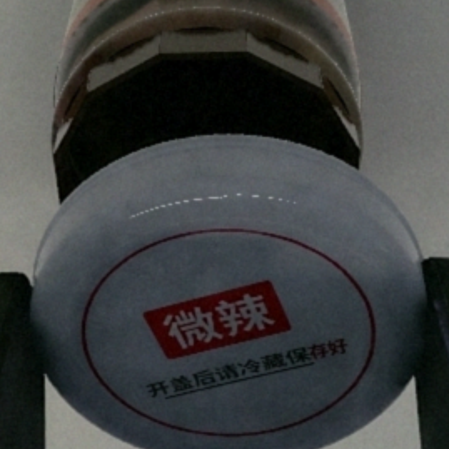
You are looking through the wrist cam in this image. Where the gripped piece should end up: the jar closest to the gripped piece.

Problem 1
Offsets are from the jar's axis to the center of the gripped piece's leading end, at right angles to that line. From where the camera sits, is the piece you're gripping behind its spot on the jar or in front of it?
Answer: Behind
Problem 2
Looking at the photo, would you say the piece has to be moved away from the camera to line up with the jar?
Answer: No
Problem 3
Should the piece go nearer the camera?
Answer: Yes
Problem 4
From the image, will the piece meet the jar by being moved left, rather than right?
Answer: Yes
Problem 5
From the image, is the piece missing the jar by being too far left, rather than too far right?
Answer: No
